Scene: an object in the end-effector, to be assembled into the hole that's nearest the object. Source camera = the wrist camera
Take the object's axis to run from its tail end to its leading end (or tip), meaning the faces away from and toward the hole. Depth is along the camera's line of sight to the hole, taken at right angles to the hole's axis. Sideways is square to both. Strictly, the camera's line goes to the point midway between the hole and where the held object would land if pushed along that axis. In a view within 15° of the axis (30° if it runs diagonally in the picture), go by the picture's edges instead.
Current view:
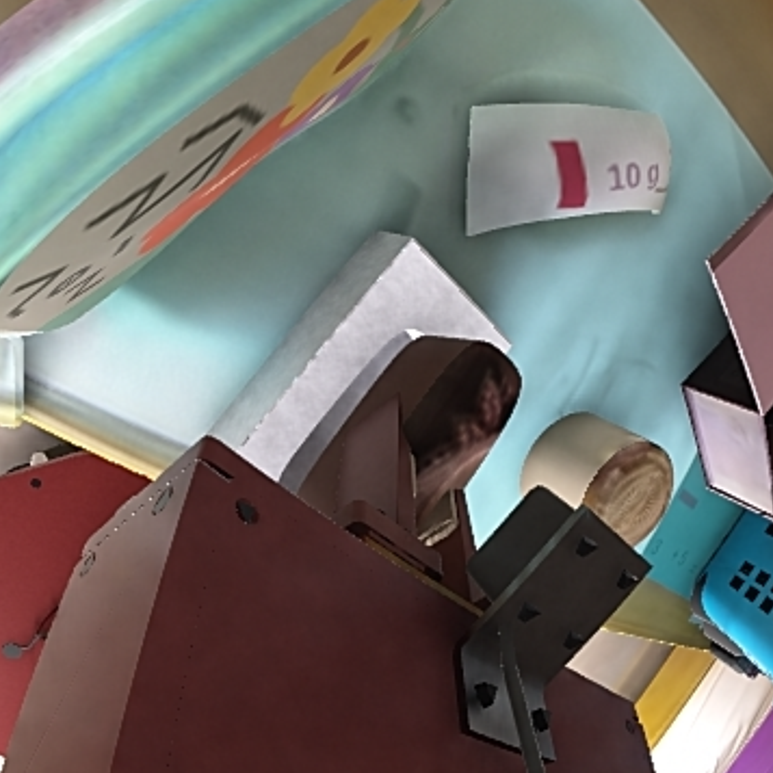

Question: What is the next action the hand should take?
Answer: Swing the object's tail end 6.2° toward the bottom of the picture and 7.9° to the far side, pivoting on its leading end. Shift the object 0.6 mm toward the bottom of the picture and 2.3 mm to the far side. Then push it straight in.
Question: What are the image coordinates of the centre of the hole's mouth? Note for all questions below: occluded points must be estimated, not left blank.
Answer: [360, 426]
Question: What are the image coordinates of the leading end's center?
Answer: [379, 440]
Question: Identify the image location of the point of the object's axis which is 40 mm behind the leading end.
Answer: [435, 467]
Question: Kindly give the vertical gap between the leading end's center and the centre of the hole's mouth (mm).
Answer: 18.4 mm
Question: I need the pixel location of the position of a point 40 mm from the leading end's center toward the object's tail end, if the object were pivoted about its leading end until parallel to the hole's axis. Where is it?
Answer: [437, 489]
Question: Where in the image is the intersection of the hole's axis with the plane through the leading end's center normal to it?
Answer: [382, 445]
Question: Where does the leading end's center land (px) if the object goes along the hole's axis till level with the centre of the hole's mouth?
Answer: [357, 421]
